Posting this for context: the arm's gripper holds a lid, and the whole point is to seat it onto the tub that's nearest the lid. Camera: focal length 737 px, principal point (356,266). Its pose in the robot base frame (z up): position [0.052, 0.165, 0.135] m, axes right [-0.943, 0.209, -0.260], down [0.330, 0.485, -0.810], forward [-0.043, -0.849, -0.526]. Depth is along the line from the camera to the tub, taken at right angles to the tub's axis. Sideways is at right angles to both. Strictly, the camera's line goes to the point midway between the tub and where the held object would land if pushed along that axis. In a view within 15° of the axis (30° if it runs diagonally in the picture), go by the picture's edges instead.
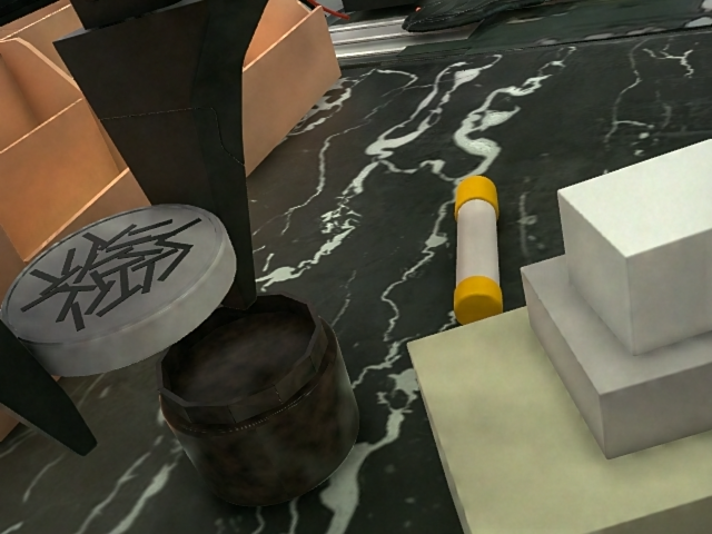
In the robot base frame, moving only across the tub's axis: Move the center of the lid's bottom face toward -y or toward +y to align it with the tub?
-y

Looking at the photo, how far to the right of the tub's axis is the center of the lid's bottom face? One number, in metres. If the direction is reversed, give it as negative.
-0.017

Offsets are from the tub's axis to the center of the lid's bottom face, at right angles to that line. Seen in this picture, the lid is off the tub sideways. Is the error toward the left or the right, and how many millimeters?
Toward the left, 17 mm

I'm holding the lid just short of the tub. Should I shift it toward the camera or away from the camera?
I should shift it away from the camera.

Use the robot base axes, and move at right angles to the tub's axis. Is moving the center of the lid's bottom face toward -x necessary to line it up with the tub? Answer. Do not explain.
Yes

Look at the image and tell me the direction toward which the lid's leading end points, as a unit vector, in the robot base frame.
[0.02, -0.05, -1.00]

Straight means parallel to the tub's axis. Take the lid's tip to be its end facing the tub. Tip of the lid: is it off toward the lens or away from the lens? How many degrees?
Away from the lens, 3°

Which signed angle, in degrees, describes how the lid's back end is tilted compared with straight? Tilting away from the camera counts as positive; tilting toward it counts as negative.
-3°

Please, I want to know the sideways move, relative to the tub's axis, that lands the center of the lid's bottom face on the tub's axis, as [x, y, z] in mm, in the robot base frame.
[-15.2, -8.5, 0.0]

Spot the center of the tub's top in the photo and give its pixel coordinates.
(237,344)

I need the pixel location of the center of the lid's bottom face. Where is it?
(128,296)

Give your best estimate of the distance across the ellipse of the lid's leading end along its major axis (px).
237

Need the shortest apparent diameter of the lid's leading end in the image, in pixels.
116

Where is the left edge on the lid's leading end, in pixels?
(16,347)

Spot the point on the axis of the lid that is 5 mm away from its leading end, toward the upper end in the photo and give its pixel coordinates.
(119,278)

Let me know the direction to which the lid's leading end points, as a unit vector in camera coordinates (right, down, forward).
[0.23, 0.79, 0.56]

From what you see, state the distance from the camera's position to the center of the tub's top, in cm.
18.1 cm

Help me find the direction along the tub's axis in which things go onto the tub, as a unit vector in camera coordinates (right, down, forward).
[0.26, 0.81, 0.53]

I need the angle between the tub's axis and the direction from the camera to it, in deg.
56

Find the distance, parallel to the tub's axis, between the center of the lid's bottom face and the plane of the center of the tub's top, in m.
0.027 m

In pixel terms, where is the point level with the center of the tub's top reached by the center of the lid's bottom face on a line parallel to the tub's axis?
(177,387)

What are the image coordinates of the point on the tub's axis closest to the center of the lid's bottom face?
(196,253)
